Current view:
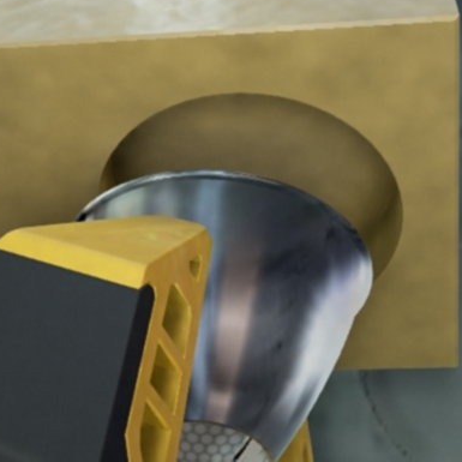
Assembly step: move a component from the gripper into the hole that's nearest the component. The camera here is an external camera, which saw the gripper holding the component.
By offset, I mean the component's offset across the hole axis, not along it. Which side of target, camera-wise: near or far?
Far.
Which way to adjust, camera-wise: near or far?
Near.
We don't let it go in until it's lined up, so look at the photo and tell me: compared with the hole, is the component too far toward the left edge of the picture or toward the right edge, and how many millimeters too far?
Toward the left edge, 6.3 mm
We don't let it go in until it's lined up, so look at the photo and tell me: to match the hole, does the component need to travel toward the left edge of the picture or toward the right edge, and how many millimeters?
Toward the right edge, 6.3 mm
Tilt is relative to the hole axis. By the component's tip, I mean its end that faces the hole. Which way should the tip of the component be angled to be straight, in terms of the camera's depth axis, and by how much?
Away from the camera, 9°
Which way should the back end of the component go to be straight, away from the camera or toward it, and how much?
Toward the camera, 9 degrees.
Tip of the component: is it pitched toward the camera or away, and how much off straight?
Toward, 9°
